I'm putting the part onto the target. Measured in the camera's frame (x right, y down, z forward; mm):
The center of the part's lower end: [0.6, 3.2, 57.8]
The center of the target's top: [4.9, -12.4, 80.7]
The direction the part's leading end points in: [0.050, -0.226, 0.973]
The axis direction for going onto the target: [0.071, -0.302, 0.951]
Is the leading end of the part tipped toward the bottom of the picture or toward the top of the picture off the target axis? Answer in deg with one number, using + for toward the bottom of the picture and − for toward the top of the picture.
+5
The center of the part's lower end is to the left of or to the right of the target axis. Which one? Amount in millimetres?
2.4 mm left
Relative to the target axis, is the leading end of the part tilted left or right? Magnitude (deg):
1° left
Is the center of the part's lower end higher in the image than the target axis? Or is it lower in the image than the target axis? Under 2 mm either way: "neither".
Lower
